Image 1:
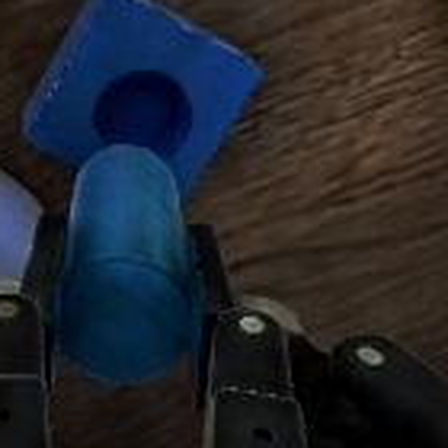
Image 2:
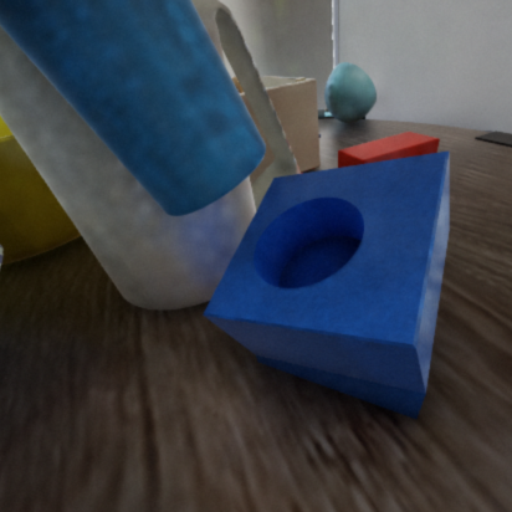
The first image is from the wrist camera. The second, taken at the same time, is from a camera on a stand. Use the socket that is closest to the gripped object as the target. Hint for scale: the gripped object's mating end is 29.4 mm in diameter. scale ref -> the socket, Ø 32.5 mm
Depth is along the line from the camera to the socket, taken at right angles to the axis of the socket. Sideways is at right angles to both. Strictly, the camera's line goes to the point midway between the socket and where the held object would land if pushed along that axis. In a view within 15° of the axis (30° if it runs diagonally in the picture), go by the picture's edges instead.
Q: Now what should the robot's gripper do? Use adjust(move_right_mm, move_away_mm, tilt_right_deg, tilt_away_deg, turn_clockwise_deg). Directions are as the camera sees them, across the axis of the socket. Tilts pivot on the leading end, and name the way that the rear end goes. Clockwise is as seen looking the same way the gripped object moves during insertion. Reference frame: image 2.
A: adjust(11.2, -11.4, -1, -8, 0)
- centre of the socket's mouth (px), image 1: [142, 119]
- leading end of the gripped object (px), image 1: [125, 191]
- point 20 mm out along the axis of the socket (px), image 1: [153, 142]
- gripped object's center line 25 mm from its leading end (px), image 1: [124, 236]
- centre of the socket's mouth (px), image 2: [305, 239]
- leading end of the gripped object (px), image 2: [215, 178]
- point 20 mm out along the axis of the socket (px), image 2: [272, 179]
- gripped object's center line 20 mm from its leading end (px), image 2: [155, 91]
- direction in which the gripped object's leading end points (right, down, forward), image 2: [0.43, 0.62, 0.65]
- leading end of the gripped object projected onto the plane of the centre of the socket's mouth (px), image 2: [259, 239]
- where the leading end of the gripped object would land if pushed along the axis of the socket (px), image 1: [116, 161]
